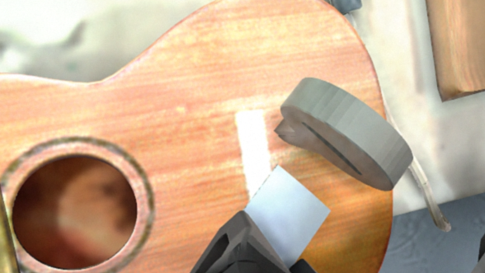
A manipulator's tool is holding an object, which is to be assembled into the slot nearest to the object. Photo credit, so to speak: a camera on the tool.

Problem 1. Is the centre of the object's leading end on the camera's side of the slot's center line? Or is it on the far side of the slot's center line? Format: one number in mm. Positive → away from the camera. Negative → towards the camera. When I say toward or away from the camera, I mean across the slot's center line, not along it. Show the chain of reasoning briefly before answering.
Leading end at (305, 188), slot at (334, 149)
Gap along the axis ≈ 20.9 mm
Pushed straight in, it lands at (332, 151)
Its miss has a component of 2.8 px away from the camera
Scale that way ≈ 0.45 px/mm
Offset = 2.8 / 0.45 = 6.2 mm
=> 6.2
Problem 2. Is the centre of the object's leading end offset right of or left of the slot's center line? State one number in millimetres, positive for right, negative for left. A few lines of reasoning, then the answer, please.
Leading end at (305, 188), slot at (334, 149)
Gap along the axis ≈ 20.9 mm
Pushed straight in, it lands at (332, 151)
Its miss has a component of 0.2 px left
Scale that way ≈ 2.22 px/mm
Offset = 0.2 / 2.22 = 0.1 mm
=> -0.1
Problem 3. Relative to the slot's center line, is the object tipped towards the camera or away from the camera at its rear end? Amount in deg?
Towards, 4°
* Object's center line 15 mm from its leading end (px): (285, 215)
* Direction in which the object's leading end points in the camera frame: [0.58, -0.77, 0.25]
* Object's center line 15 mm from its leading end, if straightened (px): (284, 215)
